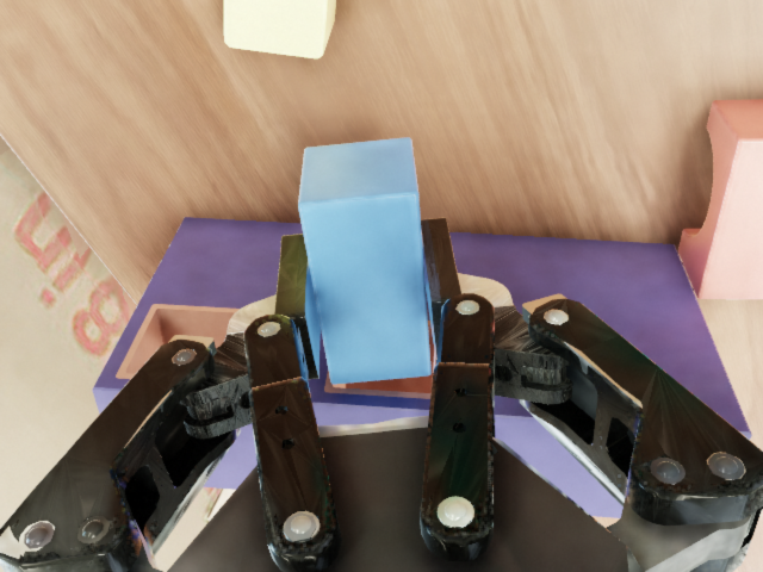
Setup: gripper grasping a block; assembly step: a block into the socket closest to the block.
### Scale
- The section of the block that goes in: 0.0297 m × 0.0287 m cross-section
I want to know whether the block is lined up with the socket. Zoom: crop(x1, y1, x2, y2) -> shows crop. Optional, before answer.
crop(210, 120, 530, 440)
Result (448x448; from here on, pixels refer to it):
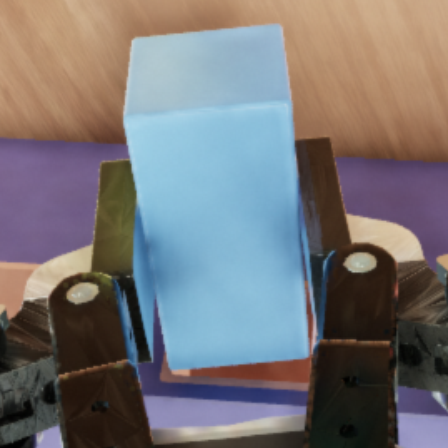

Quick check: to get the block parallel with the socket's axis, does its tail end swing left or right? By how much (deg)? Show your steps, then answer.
Leading end at (237, 317)
50 mm back along its center line: (211, 116)
If it were straight, that would be at (241, 114)
The difference has a component of 29.3 px left
At about 5.43 px/mm, that's 29.3 / 5.43 = 5.4 mm
Its tail end leans asin(5.4 / 50) = 6° that way, so its leading end points right
Answer: right, 6°

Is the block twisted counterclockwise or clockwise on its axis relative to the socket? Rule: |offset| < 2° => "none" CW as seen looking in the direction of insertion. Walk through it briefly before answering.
Across its leading end, its midline runs from (171, 323) to (304, 311)
Matched to the socket, that would run from (171, 318) to (304, 316)
So it's rolled about 6° counterclockwise
Answer: counterclockwise
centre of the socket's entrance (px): (247, 328)
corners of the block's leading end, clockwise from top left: (172, 278), (299, 267), (310, 360), (169, 373)
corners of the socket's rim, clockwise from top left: (188, 279), (316, 287), (313, 384), (170, 374)
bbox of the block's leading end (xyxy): [169, 267, 310, 373]
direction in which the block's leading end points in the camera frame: [0.09, 0.79, 0.61]
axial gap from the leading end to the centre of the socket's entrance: 3.5 mm
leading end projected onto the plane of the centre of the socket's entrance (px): (237, 329)
